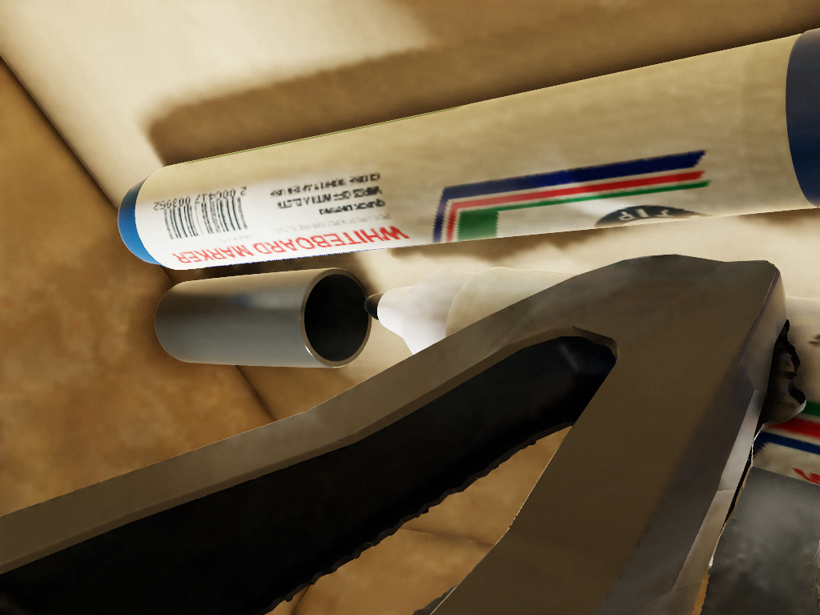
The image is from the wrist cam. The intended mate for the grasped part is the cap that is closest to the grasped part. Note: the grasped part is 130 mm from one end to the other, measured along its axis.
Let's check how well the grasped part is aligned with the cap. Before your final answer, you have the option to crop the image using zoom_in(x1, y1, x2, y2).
zoom_in(250, 170, 570, 490)
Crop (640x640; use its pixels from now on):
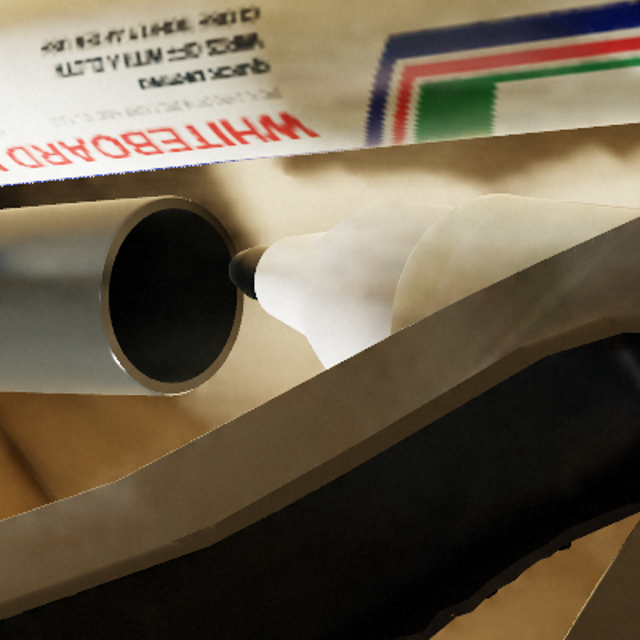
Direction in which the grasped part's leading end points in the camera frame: [-0.59, -0.11, 0.80]
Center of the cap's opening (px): (174, 294)
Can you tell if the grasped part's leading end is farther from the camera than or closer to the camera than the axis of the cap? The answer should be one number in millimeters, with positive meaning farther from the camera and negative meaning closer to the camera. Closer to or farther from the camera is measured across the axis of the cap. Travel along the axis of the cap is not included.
0.2
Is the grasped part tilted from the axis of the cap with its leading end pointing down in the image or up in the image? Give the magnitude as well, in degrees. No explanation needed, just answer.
Up, 7.5 deg
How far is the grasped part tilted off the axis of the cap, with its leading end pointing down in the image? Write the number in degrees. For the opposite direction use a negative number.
-7.5
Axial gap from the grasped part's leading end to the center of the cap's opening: 6.6 mm
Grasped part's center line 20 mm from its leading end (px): (409, 300)
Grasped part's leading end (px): (238, 268)
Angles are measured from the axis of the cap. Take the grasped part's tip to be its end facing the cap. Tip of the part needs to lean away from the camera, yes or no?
No
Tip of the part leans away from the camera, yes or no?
Yes
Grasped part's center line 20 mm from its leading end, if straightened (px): (457, 258)
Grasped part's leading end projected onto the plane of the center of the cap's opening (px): (176, 270)
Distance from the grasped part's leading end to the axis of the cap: 1.8 mm
